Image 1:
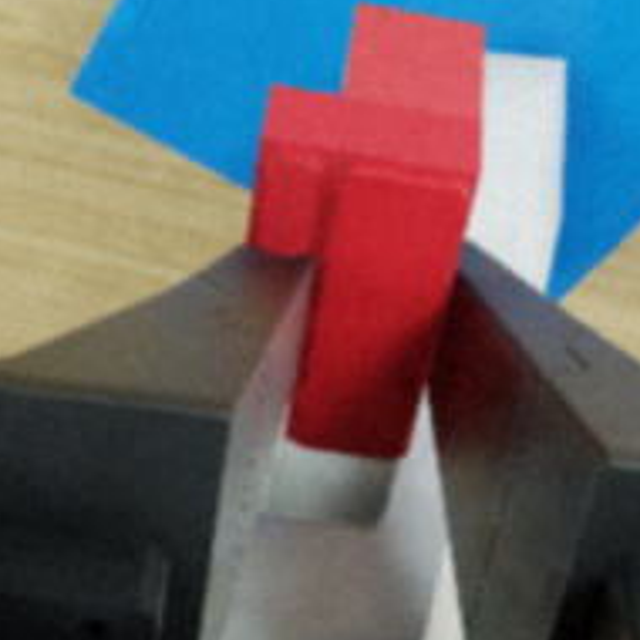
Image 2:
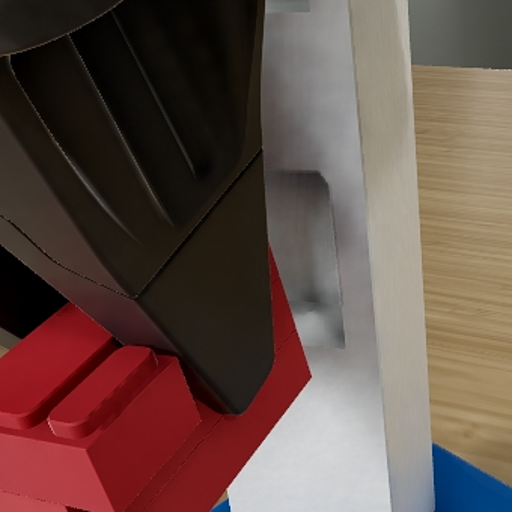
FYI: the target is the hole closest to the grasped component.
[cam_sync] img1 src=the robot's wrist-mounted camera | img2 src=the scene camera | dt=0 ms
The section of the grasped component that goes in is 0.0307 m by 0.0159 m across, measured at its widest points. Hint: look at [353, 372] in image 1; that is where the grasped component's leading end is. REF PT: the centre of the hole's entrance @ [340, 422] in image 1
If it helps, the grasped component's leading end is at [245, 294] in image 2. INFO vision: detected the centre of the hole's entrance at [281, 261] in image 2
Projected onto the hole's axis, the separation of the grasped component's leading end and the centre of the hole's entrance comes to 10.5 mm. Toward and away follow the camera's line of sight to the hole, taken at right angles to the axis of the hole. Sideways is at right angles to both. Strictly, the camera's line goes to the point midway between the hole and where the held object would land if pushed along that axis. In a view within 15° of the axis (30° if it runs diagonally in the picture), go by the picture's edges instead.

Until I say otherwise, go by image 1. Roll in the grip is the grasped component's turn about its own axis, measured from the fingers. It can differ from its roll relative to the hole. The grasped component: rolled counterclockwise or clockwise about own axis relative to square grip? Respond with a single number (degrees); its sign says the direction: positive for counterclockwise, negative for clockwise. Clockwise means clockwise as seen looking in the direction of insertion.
-2
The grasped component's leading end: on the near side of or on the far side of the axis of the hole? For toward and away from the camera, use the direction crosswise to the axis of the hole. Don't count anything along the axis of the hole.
near side
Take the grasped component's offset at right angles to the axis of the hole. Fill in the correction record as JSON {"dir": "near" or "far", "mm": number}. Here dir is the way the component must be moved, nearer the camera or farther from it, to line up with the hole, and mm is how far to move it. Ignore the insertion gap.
{"dir": "far", "mm": 1}
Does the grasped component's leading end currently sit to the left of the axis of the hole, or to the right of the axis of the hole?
right
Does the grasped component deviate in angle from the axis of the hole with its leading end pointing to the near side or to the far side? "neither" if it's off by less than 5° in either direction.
neither
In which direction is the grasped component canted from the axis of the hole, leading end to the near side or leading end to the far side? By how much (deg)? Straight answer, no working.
2° to the far side
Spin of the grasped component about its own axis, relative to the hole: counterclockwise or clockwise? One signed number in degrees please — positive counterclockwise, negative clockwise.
9
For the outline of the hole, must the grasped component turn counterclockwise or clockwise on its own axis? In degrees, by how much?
9° clockwise
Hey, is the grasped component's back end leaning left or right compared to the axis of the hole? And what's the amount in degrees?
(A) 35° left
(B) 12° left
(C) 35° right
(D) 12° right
D
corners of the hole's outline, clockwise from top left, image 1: [305, 328], [432, 344], [379, 530], [237, 509]
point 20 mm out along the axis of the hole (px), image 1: [329, 319]
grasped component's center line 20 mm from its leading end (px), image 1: [377, 264]
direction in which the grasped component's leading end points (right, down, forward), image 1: [-0.19, 0.74, 0.64]
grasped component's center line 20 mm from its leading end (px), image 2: [170, 372]
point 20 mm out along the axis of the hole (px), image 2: [239, 330]
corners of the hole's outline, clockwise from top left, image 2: [213, 166], [327, 170], [346, 349], [242, 339]
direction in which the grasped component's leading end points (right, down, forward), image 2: [0.44, -0.48, 0.76]
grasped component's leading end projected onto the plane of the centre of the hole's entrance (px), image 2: [267, 260]
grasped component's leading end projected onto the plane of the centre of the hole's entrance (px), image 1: [358, 425]
